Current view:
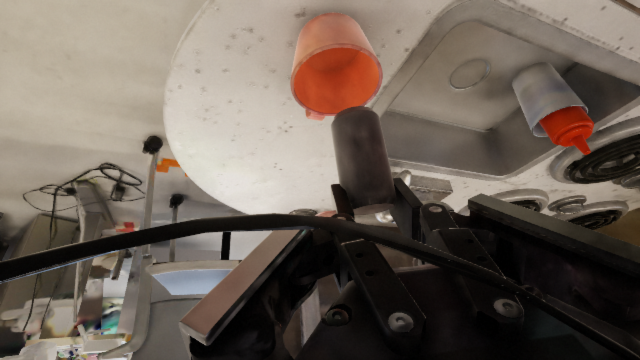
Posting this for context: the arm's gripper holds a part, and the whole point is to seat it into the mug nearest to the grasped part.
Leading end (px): (353, 117)
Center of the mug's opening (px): (336, 85)
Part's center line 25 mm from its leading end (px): (361, 157)
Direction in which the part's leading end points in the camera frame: [-0.13, -0.94, 0.32]
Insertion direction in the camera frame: [-0.08, -0.86, 0.50]
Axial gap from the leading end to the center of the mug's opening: 27.3 mm
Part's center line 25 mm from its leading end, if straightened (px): (360, 153)
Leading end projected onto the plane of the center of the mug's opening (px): (347, 83)
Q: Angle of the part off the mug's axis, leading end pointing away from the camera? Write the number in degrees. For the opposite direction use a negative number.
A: -12
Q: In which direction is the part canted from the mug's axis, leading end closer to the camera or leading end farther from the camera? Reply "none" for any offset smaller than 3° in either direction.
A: Closer
